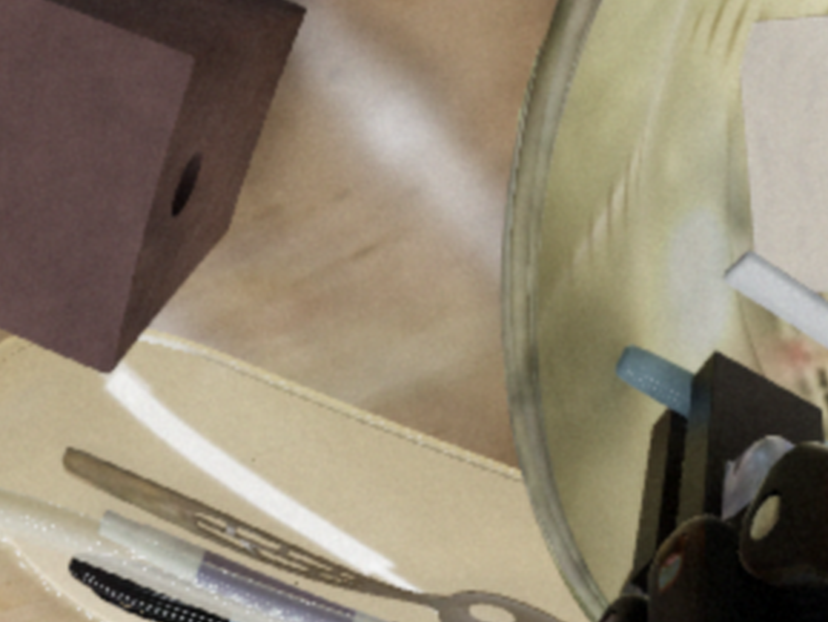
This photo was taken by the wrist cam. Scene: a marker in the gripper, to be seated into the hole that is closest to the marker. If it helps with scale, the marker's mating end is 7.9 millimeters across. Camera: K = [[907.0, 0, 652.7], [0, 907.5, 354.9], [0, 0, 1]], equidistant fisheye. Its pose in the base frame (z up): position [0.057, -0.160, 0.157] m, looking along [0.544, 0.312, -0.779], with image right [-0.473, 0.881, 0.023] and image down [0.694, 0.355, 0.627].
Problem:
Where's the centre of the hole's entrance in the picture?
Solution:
(187, 183)
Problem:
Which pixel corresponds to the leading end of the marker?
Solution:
(619, 357)
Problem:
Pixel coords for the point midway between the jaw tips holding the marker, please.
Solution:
(734, 418)
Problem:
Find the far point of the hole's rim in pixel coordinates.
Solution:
(194, 186)
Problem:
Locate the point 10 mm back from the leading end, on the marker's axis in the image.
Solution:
(674, 386)
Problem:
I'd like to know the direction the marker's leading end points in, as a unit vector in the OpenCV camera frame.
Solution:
[-0.86, -0.47, -0.20]
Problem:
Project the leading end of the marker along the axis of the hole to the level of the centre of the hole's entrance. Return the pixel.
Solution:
(191, 185)
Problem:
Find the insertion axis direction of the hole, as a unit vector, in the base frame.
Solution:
[0.00, -1.00, 0.00]
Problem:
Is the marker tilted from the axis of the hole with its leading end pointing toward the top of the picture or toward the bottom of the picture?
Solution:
Up
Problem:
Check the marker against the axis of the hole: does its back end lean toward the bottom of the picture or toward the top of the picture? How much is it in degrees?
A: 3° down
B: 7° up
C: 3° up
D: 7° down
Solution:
D
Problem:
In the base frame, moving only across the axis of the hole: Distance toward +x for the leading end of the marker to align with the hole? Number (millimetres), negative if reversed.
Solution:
-1.8
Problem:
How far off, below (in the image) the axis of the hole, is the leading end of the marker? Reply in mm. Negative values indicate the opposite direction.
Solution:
0.0
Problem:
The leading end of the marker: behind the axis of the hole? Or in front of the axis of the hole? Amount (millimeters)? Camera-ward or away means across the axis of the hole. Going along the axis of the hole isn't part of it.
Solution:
3.0 mm behind
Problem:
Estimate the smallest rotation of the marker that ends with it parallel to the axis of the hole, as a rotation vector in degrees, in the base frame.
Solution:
[-9, 0, 2]
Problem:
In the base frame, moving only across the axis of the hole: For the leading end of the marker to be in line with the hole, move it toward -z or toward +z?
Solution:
+z
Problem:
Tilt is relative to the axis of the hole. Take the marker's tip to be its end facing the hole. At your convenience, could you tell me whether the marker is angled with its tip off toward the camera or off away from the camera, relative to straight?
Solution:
Away
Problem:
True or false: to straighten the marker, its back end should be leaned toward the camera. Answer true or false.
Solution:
false
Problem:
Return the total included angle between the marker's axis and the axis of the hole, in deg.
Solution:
9
